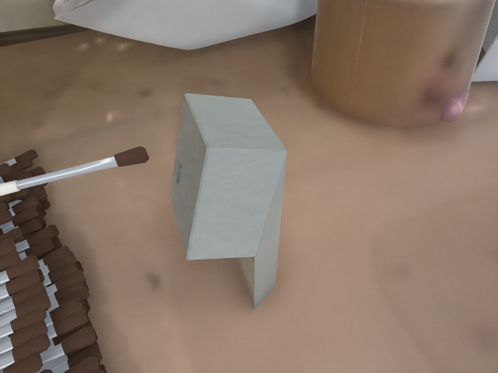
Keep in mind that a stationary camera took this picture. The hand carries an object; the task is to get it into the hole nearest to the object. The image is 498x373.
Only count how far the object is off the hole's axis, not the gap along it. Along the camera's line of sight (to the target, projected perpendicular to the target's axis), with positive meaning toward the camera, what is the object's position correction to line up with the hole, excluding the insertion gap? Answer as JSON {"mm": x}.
{"mm": 6.6}

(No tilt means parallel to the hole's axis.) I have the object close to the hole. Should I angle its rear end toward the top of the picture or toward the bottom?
Top

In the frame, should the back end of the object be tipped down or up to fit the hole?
up

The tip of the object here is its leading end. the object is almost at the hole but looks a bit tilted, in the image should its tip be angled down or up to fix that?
its tip should be angled down.

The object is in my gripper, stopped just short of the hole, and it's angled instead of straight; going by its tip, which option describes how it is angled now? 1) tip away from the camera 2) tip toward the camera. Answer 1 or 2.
2

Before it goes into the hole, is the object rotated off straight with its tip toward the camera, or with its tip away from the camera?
It's rotated with its tip toward the camera.

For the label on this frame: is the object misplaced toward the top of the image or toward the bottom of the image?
Top
